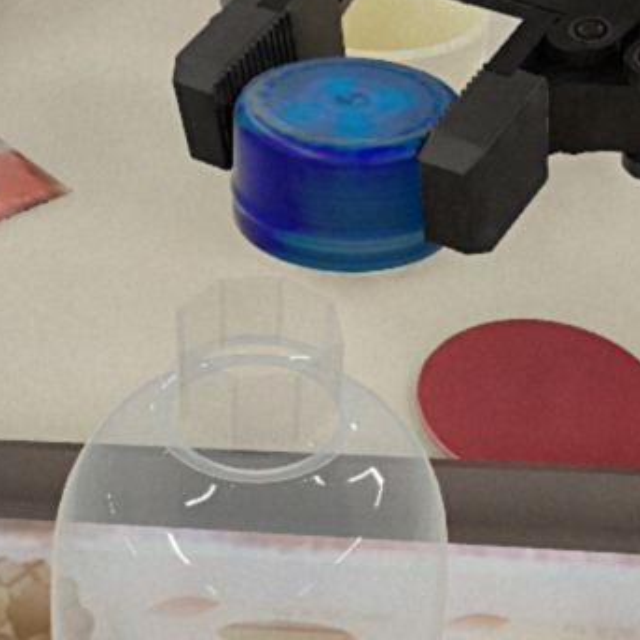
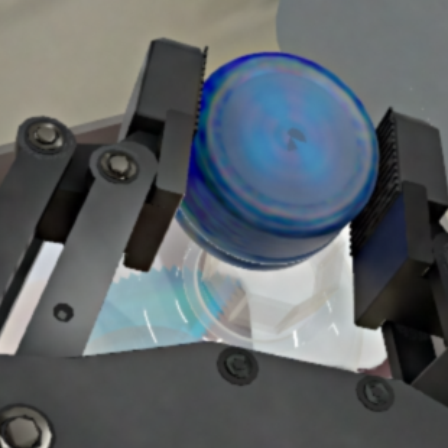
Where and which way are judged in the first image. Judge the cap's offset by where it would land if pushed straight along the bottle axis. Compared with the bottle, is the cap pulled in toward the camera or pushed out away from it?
Pulled in
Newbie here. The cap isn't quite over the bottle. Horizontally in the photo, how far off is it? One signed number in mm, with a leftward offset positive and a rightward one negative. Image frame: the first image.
-11.8 mm
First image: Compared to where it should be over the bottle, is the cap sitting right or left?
right
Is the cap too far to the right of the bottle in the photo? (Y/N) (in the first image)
Y
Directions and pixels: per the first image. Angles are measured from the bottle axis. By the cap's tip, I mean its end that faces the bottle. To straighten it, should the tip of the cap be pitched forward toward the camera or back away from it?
The tip should be pitched back away from the camera.
